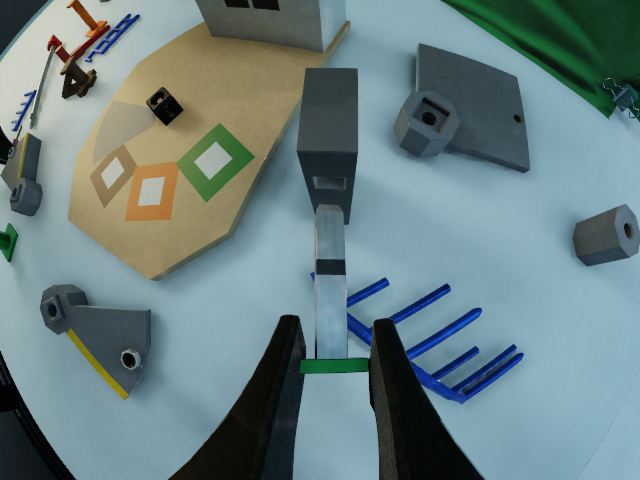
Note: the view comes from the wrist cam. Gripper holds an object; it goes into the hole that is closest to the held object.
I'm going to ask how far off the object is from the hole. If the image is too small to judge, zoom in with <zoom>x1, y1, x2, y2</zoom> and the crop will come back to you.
<zoom>250, 120, 420, 290</zoom>
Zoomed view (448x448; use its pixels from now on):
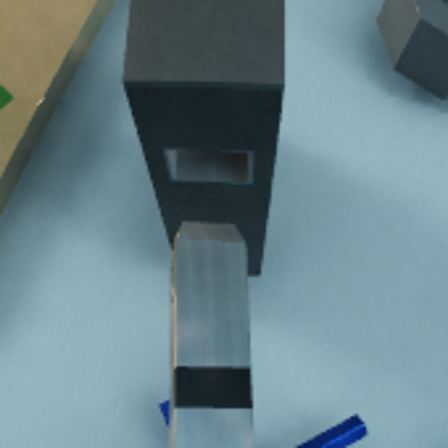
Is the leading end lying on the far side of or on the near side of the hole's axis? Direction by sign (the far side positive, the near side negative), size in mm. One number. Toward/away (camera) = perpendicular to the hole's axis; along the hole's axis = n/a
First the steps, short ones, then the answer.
Leading end at (206, 234), hole at (209, 167)
Gap along the axis ≈ 10.6 mm
Pushed straight in, it lands at (209, 172)
Its miss has a component of 5.7 px to the far side
Scale that way ≈ 2.31 px/mm
Offset = 5.7 / 2.31 = 2.5 mm
=> 2.5
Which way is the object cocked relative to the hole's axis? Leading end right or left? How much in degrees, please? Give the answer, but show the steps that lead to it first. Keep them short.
Leading end at (206, 234)
30 mm back along its center line: (209, 417)
If it were straight, that would be at (195, 423)
The difference has a component of 13.2 px right
At about 6.71 px/mm, that's 13.2 / 6.71 = 2.0 mm
Its rear end leans asin(2.0 / 30) = 4° that way, so its leading end points left
=> Left, 4 degrees
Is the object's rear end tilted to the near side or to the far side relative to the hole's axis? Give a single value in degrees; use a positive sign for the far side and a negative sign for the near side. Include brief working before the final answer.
If it were straight, the object would be seen about 73° from end-on
It's seen about 62° from end-on
Its rear end leans 73 - 62 = 11° to the near side, so its leading end points to the far side
=> -11
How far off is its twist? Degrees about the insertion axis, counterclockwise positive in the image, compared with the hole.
-8
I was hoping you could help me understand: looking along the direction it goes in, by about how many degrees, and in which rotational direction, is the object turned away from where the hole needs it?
8° clockwise
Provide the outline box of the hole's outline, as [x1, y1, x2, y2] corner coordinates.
[166, 150, 250, 182]
